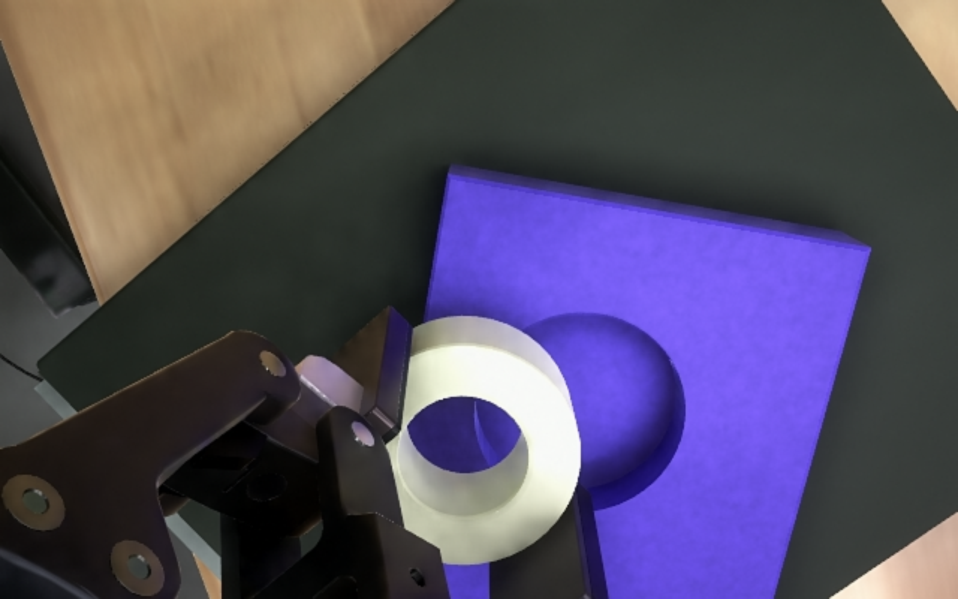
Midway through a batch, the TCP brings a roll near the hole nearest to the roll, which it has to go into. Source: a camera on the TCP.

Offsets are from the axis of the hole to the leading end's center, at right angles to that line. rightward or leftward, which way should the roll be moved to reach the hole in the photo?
rightward
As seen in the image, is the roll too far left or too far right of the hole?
Too far left
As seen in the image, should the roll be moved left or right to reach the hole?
Right
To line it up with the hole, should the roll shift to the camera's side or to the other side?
the other side
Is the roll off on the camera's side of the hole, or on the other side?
the camera's side
